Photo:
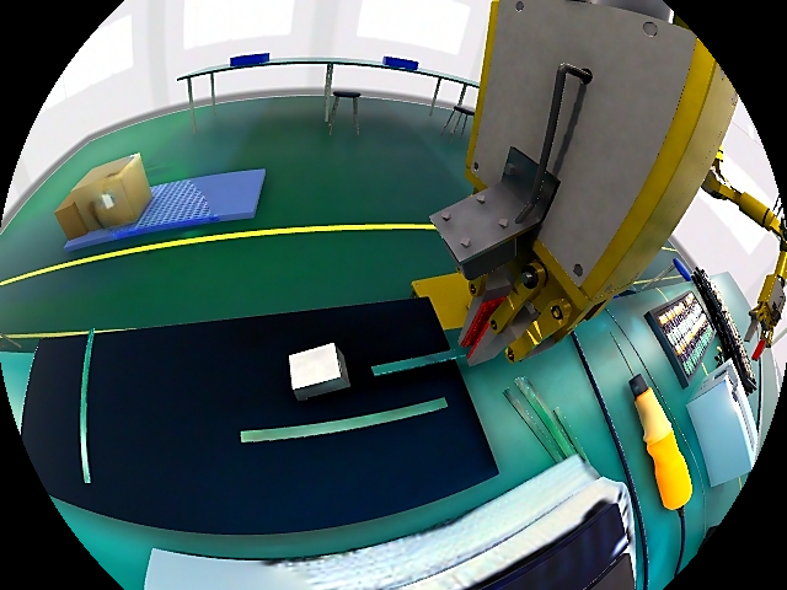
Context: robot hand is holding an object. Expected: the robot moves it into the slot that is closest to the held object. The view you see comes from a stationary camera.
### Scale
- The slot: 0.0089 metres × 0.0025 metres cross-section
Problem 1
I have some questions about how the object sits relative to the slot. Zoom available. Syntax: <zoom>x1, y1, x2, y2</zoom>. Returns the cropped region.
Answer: <zoom>300, 300, 430, 430</zoom>
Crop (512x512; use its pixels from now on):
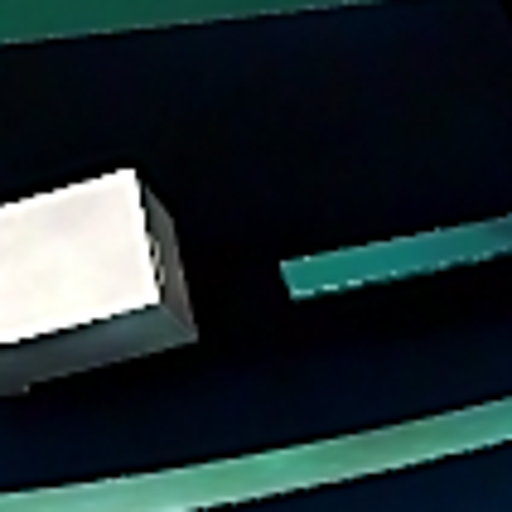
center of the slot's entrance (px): (157, 260)
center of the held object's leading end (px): (286, 281)
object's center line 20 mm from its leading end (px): (396, 259)
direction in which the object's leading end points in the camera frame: [-0.93, 0.10, -0.35]
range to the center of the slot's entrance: 18.0 cm
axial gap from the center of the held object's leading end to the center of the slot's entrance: 18.8 mm
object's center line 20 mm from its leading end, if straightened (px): (400, 246)
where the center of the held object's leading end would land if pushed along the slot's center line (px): (180, 311)

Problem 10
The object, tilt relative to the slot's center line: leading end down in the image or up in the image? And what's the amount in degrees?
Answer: 6 deg up

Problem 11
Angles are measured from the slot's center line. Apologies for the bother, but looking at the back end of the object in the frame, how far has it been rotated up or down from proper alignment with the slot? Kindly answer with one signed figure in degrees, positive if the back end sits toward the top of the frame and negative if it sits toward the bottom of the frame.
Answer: -6°

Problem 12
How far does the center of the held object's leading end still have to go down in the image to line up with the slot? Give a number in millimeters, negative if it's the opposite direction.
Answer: -9.3

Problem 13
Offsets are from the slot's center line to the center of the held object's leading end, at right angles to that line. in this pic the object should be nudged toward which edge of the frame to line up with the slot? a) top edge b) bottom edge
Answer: a

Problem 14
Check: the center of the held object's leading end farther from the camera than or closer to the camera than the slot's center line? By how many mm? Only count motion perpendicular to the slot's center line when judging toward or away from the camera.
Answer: Can't tell exactly from this view: somewhere between 0.0 mm and 16.0 mm farther. I'd look again from closer, or from another side.

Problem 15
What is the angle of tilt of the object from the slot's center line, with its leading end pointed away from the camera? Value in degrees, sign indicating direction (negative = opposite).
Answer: -20

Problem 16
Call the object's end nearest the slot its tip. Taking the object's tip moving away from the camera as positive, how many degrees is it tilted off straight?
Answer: -20°

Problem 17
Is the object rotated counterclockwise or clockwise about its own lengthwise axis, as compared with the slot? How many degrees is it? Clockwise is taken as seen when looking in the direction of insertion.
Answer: Can't tell exactly from this view: somewhere between 41 deg clockwise and 7 deg counterclockwise. I'd look again from closer, or from another side.
